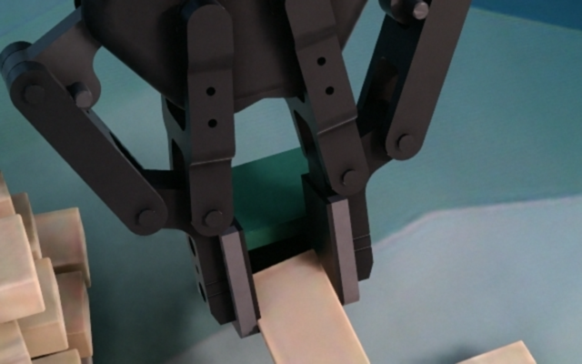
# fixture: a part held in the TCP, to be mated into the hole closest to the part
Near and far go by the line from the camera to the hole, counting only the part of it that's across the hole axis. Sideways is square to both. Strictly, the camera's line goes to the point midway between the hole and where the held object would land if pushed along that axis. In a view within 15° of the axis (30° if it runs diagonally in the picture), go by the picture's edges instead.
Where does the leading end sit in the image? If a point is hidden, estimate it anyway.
(280, 275)

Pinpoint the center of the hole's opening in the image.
(284, 259)

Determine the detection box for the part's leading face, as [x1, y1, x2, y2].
[237, 246, 321, 303]

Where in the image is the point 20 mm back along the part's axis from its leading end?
(303, 326)

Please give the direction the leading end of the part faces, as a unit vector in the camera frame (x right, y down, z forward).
[-0.36, -0.71, 0.61]

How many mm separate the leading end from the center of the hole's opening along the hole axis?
6.3 mm

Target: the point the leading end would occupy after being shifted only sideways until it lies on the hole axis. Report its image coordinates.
(291, 271)

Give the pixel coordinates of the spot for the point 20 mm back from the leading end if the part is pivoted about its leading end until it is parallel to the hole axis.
(303, 315)

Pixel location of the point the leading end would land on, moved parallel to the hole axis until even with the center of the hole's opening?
(273, 263)

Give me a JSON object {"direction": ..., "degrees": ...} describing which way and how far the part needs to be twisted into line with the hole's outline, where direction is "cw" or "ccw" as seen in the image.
{"direction": "cw", "degrees": 10.5}

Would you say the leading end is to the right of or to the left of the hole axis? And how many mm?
Left, 3.6 mm

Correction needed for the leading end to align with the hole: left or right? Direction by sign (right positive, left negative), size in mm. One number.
3.6

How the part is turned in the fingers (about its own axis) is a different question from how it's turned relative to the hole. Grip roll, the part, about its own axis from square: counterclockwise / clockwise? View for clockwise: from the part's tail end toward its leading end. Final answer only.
Counterclockwise

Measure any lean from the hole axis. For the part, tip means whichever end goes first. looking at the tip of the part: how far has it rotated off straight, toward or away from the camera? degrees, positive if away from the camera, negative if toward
-13.6°

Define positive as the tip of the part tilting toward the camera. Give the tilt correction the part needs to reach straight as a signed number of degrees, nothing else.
-13.6

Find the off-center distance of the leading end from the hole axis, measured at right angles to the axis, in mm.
3.6 mm
